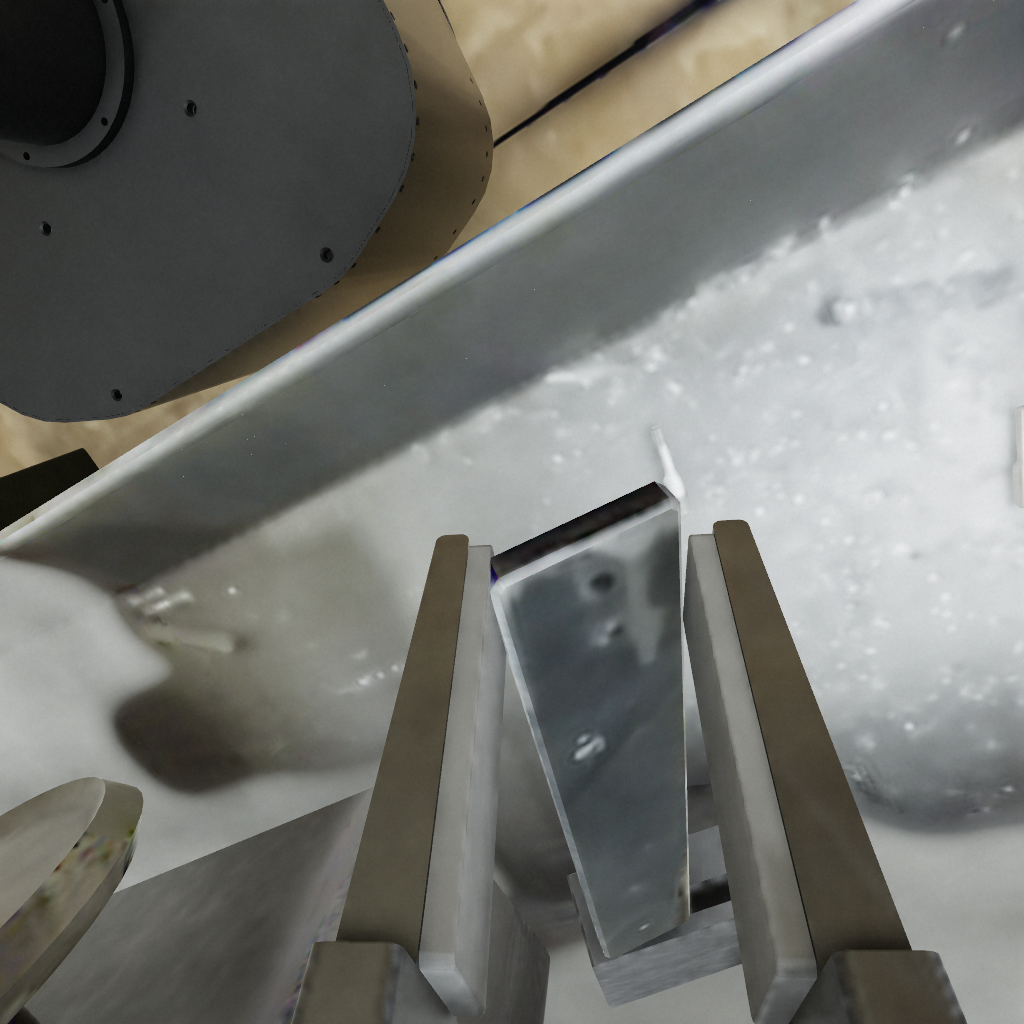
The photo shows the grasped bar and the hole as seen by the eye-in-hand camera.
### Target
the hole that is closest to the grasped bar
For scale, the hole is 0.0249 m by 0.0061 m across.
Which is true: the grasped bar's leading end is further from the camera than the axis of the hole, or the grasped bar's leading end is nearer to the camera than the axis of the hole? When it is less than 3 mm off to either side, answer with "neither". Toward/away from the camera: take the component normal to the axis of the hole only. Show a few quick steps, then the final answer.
Leading end at (646, 930), hole at (703, 895)
Gap along the axis ≈ 2.0 mm
Pushed straight in, it lands at (647, 933)
Its miss has a component of 38.6 px nearer to the camera
Scale that way ≈ 4.51 px/mm
Offset = 38.6 / 4.51 = 8.6 mm
So: nearer
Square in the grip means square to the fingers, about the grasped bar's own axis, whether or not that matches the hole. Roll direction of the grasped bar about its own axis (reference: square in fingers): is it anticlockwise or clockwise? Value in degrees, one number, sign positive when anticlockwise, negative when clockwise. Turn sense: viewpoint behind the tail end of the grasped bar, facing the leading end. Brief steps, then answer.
Across its leading end, its midline runs from (605, 952) to (686, 910)
Square in the fingers, that would run from (600, 931) to (693, 930)
So it's rolled about 24° anticlockwise
So: 24
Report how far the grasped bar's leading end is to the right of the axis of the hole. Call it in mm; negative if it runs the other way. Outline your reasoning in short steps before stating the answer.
Leading end at (646, 930), hole at (703, 895)
Gap along the axis ≈ 2.0 mm
Pushed straight in, it lands at (647, 933)
Its miss has a component of 60.1 px to the left
Scale that way ≈ 4.12 px/mm
Offset = 60.1 / 4.12 = 14.6 mm
So: -14.6
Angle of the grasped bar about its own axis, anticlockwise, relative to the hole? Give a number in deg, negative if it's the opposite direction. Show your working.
Across its leading end, its midline runs from (605, 952) to (686, 910)
Matched to the hole, that would run from (602, 945) to (689, 916)
So it's rolled about 8° anticlockwise
So: 8
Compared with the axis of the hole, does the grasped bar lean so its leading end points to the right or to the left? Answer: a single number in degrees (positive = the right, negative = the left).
0
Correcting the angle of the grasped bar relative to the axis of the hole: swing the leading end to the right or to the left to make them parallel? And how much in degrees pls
0°
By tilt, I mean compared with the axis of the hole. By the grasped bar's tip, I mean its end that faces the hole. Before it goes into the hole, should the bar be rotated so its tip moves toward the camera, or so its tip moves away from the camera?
It should be rotated so its tip moves away from the camera.
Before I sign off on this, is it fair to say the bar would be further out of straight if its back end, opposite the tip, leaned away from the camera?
Yes
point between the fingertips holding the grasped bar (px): (591, 581)
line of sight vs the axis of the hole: 17°
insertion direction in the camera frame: [0.19, 0.70, 0.68]
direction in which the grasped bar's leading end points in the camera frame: [0.19, 0.76, 0.62]
